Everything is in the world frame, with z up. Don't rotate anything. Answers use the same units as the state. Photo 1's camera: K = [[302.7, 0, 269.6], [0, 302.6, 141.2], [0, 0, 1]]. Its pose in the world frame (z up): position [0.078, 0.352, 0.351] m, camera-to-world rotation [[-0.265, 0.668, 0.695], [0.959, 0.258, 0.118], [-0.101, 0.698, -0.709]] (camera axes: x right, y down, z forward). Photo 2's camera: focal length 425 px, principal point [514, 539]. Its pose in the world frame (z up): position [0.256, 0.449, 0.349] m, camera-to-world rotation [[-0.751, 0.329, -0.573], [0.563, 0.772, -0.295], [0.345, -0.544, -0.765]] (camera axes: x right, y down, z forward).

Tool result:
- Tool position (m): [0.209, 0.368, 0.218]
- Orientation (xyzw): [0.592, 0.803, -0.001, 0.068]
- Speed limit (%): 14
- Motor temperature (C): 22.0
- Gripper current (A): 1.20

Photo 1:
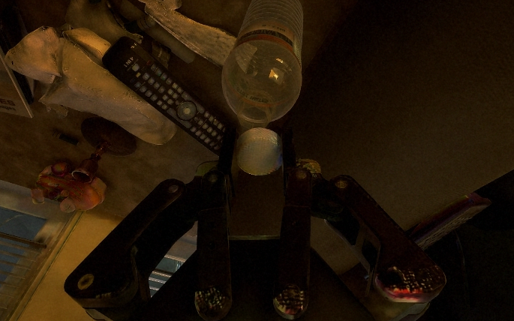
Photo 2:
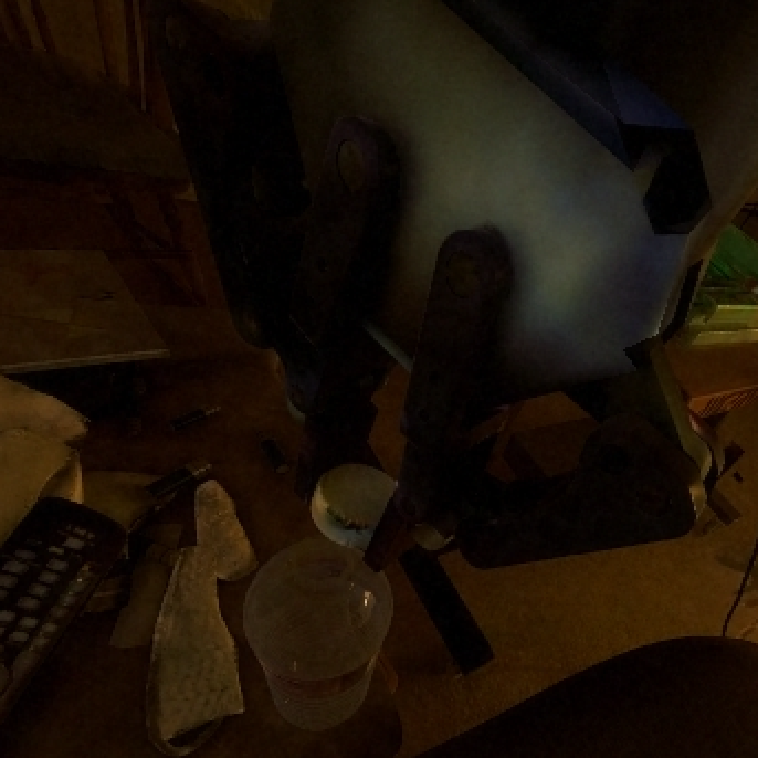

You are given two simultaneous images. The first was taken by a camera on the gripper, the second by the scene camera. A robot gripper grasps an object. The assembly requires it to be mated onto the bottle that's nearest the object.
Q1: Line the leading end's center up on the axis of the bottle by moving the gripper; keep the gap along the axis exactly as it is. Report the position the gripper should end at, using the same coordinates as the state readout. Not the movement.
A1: [0.218, 0.361, 0.218]
